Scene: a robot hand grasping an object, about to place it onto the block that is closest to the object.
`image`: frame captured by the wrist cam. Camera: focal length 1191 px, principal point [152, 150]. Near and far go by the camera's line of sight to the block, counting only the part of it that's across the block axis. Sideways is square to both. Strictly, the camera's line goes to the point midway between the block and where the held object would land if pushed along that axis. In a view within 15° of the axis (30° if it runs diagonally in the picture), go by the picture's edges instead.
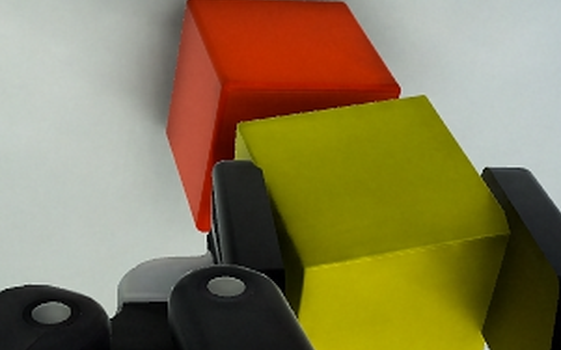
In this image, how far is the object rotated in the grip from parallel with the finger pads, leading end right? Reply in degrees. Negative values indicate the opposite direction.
-14

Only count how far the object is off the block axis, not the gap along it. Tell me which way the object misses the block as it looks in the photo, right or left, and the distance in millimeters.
Right, 2.0 millimeters

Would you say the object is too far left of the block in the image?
No

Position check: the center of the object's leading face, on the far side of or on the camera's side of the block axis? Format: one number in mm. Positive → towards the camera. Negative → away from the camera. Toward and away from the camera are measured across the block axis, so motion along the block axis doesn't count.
3.2

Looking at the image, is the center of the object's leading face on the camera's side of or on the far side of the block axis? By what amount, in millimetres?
Camera's side, 3.2 mm

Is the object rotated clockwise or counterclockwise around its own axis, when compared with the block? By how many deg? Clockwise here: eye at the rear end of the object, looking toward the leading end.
Counterclockwise, 8°

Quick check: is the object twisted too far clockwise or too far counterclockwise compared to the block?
counterclockwise

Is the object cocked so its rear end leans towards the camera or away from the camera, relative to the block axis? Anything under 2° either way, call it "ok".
Away

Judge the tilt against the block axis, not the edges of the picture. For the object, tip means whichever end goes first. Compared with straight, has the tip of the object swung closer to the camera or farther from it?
closer
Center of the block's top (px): [298, 164]
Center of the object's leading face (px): [322, 183]
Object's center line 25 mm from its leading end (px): [383, 302]
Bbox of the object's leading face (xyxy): [226, 92, 426, 267]
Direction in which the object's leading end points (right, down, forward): [-0.23, -0.63, 0.74]
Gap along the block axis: 10.6 mm
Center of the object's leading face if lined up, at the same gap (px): [317, 203]
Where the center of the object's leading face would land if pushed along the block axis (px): [302, 144]
